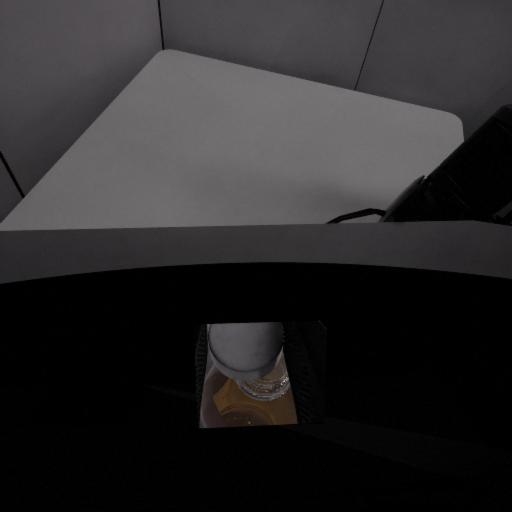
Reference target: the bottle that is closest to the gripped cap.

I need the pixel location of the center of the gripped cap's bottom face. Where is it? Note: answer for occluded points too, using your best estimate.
(246, 345)

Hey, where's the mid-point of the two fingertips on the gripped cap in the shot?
(245, 314)

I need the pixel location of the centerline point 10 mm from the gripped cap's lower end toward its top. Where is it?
(246, 335)

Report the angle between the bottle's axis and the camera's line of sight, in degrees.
23 degrees

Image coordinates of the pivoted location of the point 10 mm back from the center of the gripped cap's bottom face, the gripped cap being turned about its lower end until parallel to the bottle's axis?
(247, 335)

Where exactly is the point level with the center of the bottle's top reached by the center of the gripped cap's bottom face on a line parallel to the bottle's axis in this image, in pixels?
(243, 364)

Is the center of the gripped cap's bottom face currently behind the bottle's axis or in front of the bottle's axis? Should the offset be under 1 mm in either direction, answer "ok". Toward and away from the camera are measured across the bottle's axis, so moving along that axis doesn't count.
In front

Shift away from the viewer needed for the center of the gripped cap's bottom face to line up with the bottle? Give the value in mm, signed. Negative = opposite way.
5.6

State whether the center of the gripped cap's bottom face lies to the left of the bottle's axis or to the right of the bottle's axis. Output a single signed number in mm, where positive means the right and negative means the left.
-9.9

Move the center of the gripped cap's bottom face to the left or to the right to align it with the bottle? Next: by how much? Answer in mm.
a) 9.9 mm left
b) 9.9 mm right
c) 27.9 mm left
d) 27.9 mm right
b
